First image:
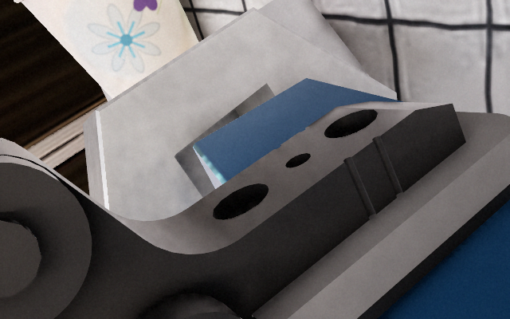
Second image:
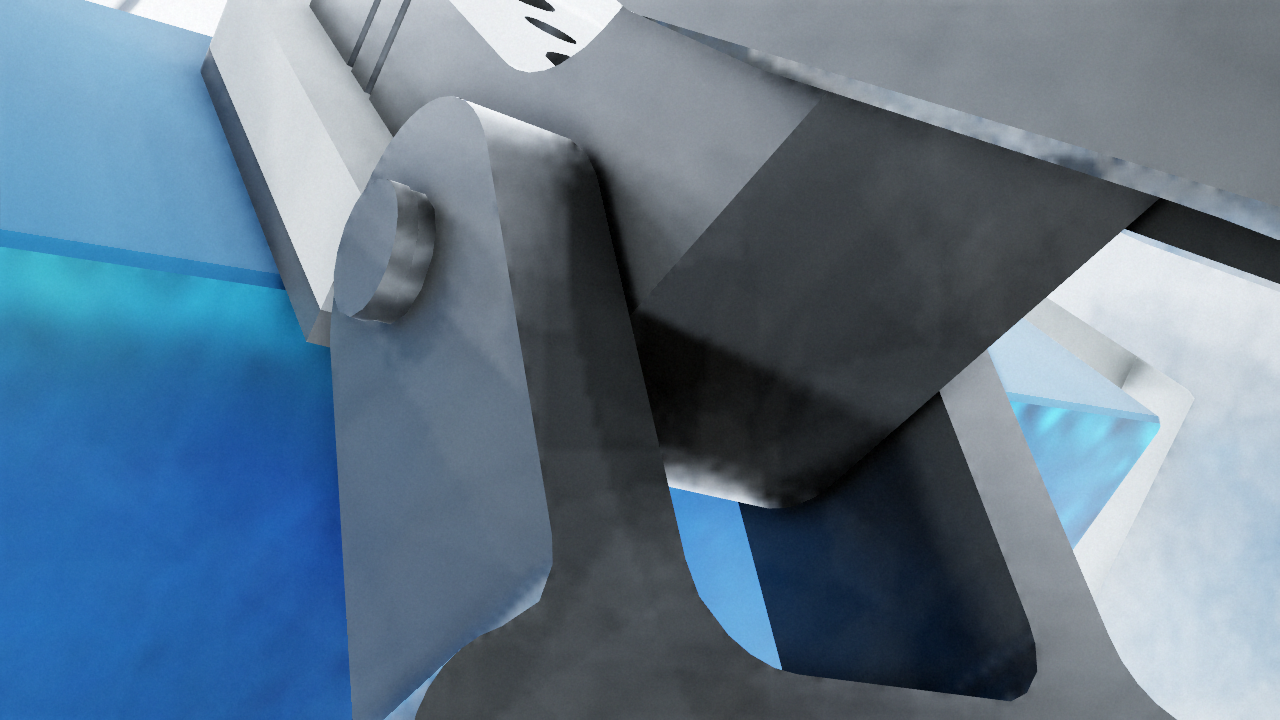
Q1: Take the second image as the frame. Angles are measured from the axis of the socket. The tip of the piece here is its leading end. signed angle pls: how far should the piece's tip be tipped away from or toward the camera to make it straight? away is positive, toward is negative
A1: -16.5°
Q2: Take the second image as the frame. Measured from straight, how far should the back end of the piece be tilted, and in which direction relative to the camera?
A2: 16.5°, away from the camera
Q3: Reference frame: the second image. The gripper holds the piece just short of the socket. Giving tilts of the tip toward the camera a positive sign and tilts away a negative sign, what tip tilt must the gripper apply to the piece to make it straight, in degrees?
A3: +16.5°
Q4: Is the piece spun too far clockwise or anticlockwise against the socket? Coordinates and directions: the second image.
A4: clockwise
